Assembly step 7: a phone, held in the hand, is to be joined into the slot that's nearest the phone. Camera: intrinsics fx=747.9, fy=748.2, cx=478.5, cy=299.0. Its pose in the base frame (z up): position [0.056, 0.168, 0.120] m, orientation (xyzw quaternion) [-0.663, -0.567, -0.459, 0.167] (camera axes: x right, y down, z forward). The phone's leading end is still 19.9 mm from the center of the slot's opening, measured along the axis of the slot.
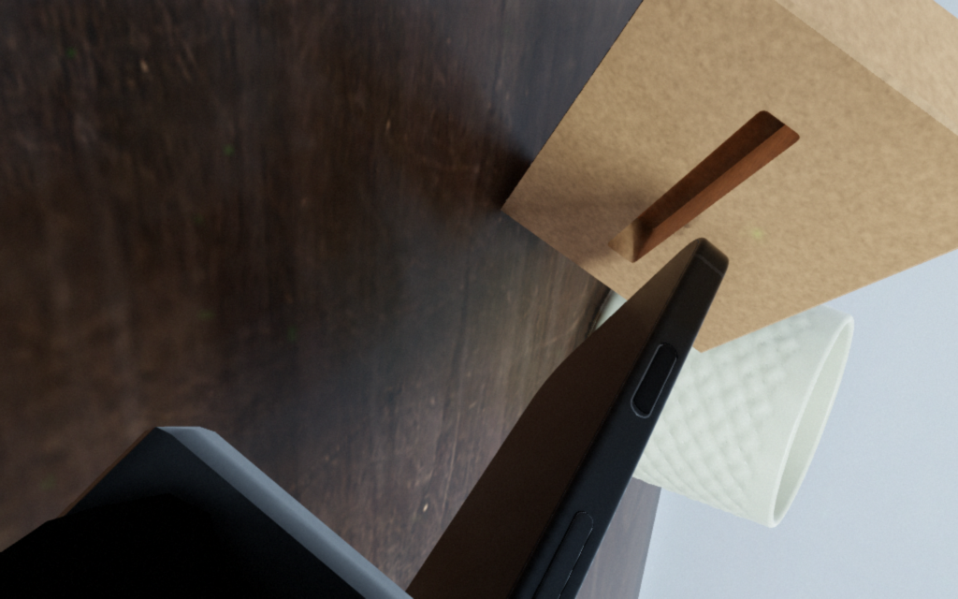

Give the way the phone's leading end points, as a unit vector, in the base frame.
[-0.23, 0.96, -0.15]
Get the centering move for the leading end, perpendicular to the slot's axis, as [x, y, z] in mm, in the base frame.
[-19.7, -14.0, 7.2]
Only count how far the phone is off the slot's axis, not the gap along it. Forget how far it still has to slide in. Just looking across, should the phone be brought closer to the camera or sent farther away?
closer
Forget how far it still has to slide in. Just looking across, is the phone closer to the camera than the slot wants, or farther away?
farther away
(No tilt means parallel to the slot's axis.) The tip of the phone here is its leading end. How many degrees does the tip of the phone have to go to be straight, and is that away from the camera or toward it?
24°, toward the camera
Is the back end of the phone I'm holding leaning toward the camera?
Yes.
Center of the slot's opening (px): (685, 201)
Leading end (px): (631, 316)
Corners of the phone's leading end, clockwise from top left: (560, 362), (694, 236), (721, 258), (581, 380)
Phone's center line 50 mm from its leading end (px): (552, 452)
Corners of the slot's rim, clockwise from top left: (605, 244), (763, 108), (802, 137), (632, 263)
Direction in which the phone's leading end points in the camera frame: [0.47, -0.54, 0.70]
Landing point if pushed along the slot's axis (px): (666, 256)
